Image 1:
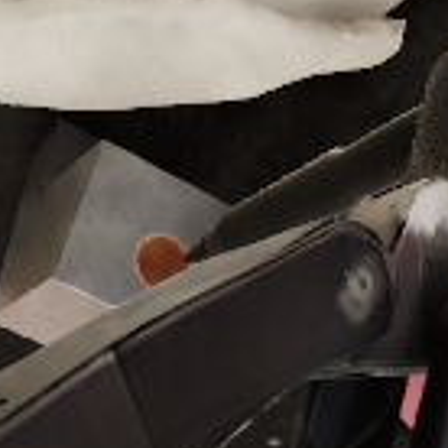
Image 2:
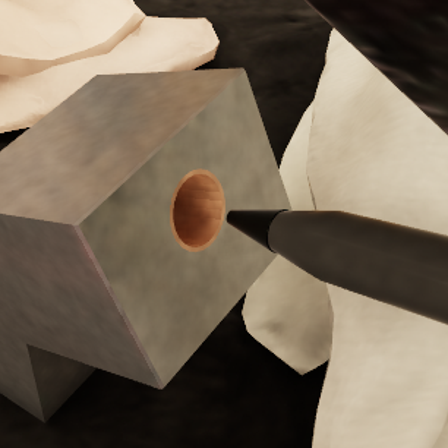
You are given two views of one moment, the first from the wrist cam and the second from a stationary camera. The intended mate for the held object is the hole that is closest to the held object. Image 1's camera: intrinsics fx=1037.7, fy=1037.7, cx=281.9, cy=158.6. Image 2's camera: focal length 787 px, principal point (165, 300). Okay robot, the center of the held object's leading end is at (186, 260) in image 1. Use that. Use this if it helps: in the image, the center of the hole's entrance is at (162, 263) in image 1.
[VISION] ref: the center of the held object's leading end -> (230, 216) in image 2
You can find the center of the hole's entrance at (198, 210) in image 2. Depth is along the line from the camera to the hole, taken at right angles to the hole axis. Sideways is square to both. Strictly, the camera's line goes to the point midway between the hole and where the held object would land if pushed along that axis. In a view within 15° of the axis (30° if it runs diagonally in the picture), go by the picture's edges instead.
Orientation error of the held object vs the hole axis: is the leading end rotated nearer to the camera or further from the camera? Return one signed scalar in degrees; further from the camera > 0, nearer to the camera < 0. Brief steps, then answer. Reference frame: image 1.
If it were straight, the held object would be seen about 33° from end-on
It's seen about 40° from end-on
Its back end leans 40 - 33 = 7° further from the camera, so its leading end points nearer to the camera
Final answer: -7
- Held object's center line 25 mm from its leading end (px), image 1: (262, 221)
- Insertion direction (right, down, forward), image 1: [-0.54, 0.34, 0.77]
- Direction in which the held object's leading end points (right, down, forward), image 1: [-0.63, 0.36, 0.68]
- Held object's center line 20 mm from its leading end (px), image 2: (338, 247)
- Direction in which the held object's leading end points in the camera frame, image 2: [-0.68, -0.28, 0.67]
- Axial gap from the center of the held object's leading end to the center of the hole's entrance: 8.4 mm
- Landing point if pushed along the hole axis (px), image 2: (190, 212)
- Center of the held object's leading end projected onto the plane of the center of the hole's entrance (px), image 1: (168, 270)
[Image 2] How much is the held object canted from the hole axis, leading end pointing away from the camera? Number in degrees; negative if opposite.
1
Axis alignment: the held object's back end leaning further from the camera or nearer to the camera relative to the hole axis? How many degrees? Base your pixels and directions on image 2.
1 degree nearer
